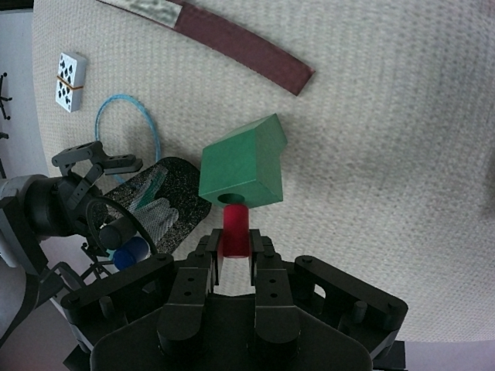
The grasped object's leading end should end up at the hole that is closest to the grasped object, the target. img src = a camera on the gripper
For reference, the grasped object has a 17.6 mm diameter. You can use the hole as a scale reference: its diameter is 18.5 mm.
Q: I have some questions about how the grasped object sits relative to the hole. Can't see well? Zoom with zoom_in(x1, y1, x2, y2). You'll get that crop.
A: zoom_in(170, 160, 290, 280)
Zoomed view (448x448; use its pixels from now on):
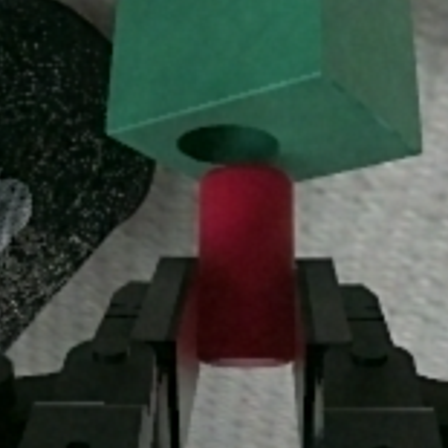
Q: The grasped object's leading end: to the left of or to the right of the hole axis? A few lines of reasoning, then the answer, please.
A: Leading end at (246, 177), hole at (228, 145)
Gap along the axis ≈ 3.0 mm
Pushed straight in, it lands at (246, 162)
Its miss has a component of 18.6 px to the right
Scale that way ≈ 5.45 px/mm
Offset = 18.6 / 5.45 = 3.4 mm
Answer: Right
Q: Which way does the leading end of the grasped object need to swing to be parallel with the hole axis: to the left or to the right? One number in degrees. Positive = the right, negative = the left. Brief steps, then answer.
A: Leading end at (246, 177)
30 mm back along its center line: (246, 337)
If it were straight, that would be at (245, 336)
The difference has a component of 1.4 px to the right
At about 5.7 px/mm, that's 1.4 / 5.7 = 0.2 mm
Its tail end leans asin(0.2 / 30) = 0° that way
Answer: 0
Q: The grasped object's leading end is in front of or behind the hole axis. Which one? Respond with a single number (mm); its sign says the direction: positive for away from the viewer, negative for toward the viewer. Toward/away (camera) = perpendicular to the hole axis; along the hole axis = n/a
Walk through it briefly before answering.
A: Leading end at (246, 177), hole at (228, 145)
Gap along the axis ≈ 3.0 mm
Pushed straight in, it lands at (246, 162)
Its miss has a component of 16.4 px away from the viewer
Scale that way ≈ 2.05 px/mm
Offset = 16.4 / 2.05 = 8.0 mm
Answer: 8.0
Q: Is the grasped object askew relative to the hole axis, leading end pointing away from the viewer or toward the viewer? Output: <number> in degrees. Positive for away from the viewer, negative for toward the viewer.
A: -1
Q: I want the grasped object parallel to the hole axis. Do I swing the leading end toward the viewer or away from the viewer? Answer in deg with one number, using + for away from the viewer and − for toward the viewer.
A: 1
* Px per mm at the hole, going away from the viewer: 2.2
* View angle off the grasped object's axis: 70 degrees
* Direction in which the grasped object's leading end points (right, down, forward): [-0.02, -0.91, 0.42]
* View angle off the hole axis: 67 degrees
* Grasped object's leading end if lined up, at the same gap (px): (227, 161)
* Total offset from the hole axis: 8.7 mm
